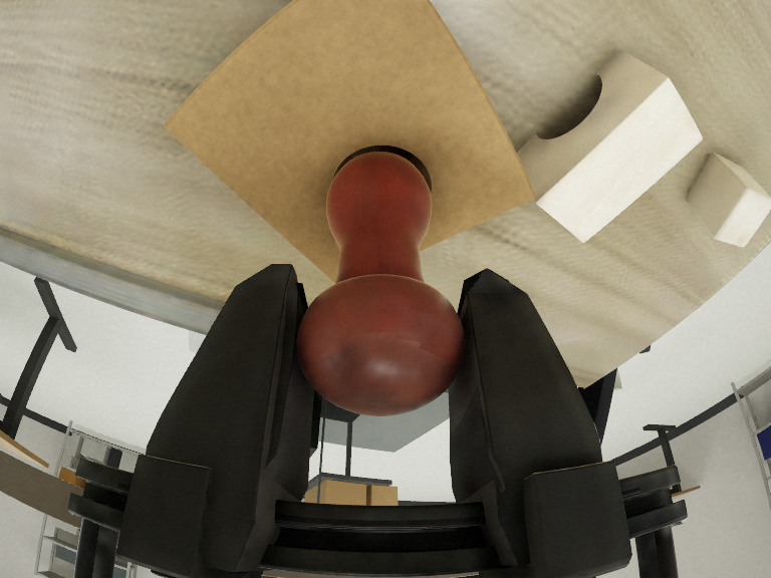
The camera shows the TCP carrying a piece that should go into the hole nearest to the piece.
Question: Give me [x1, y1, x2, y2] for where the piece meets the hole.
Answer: [160, 30, 630, 500]
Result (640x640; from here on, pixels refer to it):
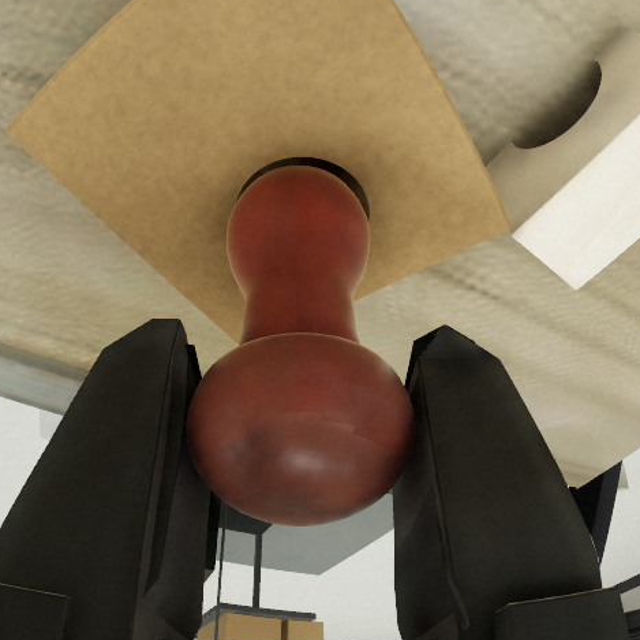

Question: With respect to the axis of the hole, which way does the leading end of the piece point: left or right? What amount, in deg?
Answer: 1° left

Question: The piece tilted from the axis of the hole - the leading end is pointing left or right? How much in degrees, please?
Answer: 1° left

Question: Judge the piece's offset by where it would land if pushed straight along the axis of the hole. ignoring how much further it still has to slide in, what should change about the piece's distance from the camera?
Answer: make it farther

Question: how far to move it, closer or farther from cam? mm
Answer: farther, 2 mm

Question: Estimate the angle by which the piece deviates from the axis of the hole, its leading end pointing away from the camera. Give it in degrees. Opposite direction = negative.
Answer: 1

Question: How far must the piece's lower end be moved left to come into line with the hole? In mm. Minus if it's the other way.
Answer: -1

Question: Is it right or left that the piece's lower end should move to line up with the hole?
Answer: right
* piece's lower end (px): (297, 218)
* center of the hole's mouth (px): (302, 216)
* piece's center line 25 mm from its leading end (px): (299, 308)
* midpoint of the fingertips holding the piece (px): (301, 371)
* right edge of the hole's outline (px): (369, 218)
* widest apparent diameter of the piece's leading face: 124 px
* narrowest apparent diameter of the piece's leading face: 103 px
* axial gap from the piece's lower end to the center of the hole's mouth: 3 mm
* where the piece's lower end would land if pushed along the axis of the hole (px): (298, 209)
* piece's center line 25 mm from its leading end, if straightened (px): (295, 309)
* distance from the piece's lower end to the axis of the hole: 2 mm
